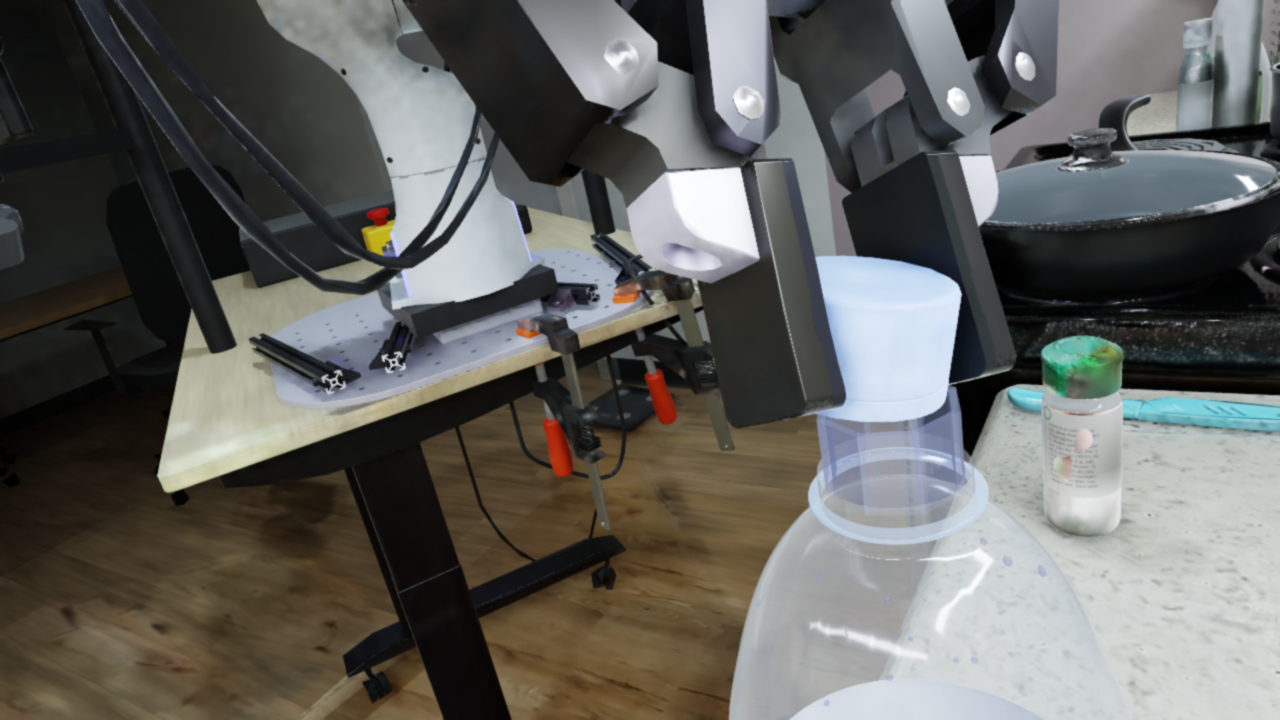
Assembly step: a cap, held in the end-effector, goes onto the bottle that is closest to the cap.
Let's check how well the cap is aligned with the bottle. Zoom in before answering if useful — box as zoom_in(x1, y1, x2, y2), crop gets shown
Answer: zoom_in(680, 230, 1000, 550)
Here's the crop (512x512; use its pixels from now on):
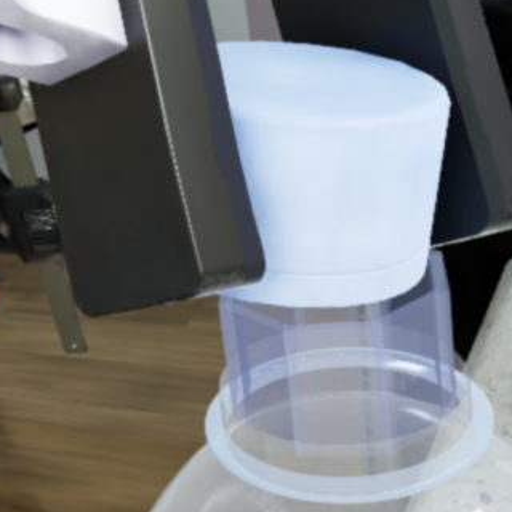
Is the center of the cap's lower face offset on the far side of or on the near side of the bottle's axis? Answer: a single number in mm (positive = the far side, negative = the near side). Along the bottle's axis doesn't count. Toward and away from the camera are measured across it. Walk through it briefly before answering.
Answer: Leading end at (273, 246), bottle at (330, 278)
Gap along the axis ≈ 5.7 mm
Pushed straight on, it lands at (279, 294)
Its miss has a component of 12.4 px to the near side
Scale that way ≈ 4.18 px/mm
Offset = 12.4 / 4.18 = 3.0 mm
Answer: -3.0
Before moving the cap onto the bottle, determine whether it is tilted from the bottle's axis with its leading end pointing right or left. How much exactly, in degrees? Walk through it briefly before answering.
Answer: Leading end at (273, 246)
10 mm back along its center line: (284, 156)
If it were straight, that would be at (263, 157)
The difference has a component of 21.5 px right
At about 10.16 px/mm, that's 21.5 / 10.16 = 2.1 mm
Its rear end leans asin(2.1 / 10) = 12° that way, so its leading end points left
Answer: Left, 12°
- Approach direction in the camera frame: [0.20, 0.92, 0.35]
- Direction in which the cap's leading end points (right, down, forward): [-0.02, 0.93, 0.36]
